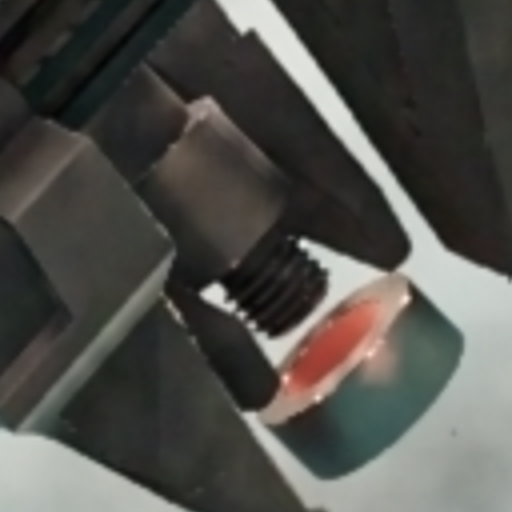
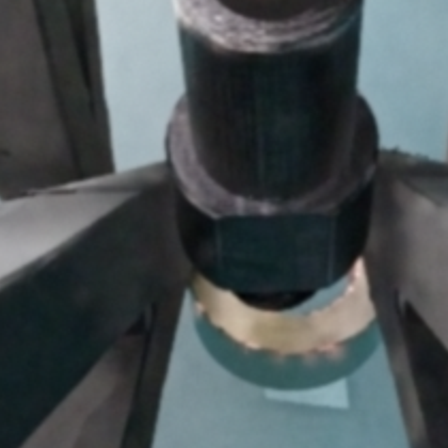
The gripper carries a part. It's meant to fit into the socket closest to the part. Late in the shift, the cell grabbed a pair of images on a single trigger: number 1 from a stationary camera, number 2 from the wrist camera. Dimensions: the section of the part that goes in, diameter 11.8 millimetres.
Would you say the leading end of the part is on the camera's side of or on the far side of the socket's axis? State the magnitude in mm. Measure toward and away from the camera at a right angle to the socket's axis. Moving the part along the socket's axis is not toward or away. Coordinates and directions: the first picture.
Far side, 5 mm
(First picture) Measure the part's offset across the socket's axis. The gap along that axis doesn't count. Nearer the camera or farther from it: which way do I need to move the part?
Nearer the camera.
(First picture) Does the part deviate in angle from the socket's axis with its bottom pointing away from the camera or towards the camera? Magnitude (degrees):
Towards, 2°
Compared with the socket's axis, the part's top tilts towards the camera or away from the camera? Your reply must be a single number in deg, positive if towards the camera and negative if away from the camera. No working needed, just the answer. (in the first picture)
-2
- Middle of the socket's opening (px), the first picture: (331, 347)
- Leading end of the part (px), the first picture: (304, 310)
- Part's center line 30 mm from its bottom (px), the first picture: (129, 135)
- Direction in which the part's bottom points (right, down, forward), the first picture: [0.68, 0.69, 0.25]
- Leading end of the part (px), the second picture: (273, 269)
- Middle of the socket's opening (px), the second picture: (292, 257)
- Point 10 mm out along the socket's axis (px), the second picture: (293, 210)
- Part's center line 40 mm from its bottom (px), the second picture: (268, 43)
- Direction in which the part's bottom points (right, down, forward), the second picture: [-0.02, 0.53, 0.85]
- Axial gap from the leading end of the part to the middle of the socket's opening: 4 mm
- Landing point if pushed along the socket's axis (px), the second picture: (273, 288)
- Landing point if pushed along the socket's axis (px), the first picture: (328, 334)
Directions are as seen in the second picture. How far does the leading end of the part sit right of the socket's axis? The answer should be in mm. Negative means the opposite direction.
-2
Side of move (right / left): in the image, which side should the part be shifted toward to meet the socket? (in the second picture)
Right
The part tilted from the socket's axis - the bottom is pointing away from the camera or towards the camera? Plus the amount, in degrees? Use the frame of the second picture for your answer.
Away, 2°
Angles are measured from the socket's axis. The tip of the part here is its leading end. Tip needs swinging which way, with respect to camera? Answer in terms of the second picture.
Toward the camera.
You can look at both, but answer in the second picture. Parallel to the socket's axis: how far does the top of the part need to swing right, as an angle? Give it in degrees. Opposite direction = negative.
1
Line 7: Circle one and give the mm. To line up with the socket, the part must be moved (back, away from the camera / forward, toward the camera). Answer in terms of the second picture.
Back, away from the camera, 4 mm
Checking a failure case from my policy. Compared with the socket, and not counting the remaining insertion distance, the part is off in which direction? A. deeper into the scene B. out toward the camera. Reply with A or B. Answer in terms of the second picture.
B
